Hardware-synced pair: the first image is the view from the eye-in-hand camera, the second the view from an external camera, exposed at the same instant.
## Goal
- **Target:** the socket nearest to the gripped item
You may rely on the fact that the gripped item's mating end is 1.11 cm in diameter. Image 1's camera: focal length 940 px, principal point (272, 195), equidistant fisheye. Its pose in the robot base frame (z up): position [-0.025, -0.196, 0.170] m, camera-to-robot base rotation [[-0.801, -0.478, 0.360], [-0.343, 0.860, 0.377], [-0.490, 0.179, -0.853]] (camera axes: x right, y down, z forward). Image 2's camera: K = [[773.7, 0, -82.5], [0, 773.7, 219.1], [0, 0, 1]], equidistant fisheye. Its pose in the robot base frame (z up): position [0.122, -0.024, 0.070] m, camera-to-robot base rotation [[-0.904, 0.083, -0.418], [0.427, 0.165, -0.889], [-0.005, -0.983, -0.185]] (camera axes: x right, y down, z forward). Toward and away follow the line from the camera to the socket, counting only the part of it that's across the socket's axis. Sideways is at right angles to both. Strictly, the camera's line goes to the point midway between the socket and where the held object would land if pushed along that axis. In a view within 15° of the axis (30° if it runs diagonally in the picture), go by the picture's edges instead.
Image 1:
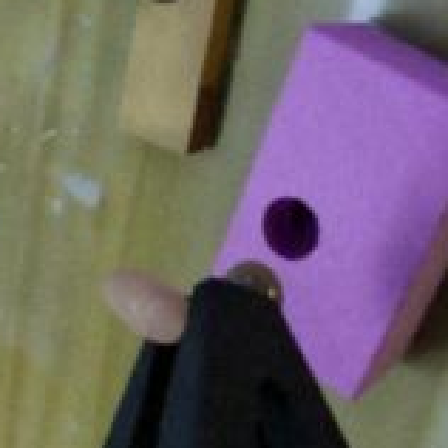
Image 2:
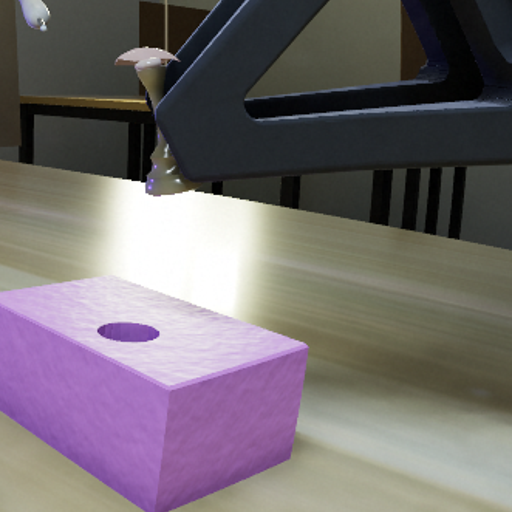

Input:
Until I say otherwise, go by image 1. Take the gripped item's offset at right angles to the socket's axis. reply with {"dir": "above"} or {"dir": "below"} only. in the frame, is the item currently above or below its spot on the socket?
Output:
{"dir": "below"}

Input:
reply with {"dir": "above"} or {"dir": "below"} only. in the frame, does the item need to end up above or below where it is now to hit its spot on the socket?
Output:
{"dir": "above"}

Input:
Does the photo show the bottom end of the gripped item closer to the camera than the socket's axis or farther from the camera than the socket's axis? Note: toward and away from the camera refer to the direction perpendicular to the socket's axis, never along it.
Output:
Closer

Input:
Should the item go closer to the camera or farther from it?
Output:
Farther
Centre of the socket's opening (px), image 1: (290, 228)
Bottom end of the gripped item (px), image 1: (254, 296)
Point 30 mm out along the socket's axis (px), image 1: (198, 269)
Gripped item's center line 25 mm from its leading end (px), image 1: (142, 307)
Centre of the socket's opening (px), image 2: (128, 331)
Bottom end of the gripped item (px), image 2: (175, 189)
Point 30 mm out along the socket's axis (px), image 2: (137, 170)
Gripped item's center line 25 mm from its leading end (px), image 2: (148, 55)
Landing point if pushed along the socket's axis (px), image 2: (166, 325)
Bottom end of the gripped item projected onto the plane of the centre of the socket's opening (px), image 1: (329, 257)

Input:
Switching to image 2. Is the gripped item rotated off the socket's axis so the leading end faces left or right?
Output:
Right

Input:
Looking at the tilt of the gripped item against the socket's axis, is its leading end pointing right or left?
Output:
Right
